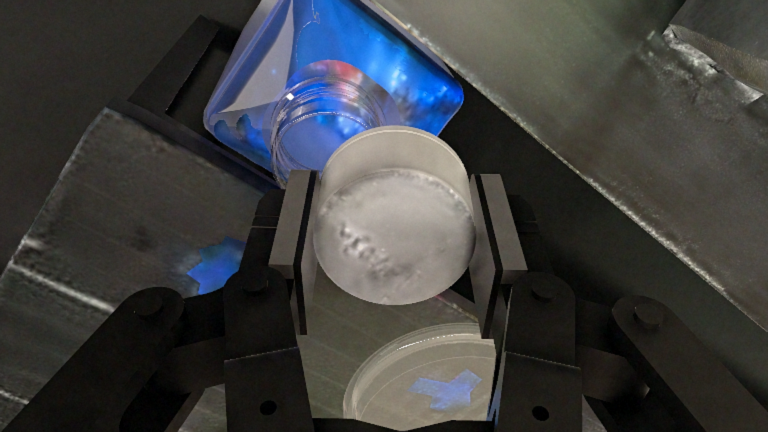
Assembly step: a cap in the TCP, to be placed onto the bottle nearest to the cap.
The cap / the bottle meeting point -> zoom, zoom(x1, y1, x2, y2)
zoom(160, 12, 580, 432)
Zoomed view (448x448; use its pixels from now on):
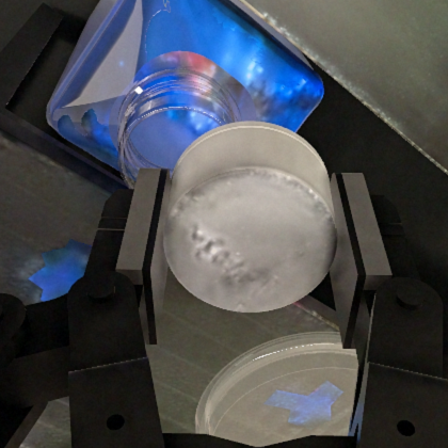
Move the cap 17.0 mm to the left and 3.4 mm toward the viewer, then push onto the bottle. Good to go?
Not yet. Tilt the cap's back end 6° to the right, pivoting on its leading end. Then make that move, and push it straight on.
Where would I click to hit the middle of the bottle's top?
(180, 162)
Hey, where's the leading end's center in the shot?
(249, 195)
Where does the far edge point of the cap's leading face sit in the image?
(256, 261)
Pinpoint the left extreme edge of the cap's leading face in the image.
(170, 202)
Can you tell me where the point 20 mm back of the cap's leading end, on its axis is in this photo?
(249, 238)
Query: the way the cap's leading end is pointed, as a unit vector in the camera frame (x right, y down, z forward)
[0.01, -0.52, 0.86]
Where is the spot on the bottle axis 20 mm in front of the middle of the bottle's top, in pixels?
(181, 197)
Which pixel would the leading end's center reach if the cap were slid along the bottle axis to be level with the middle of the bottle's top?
(242, 165)
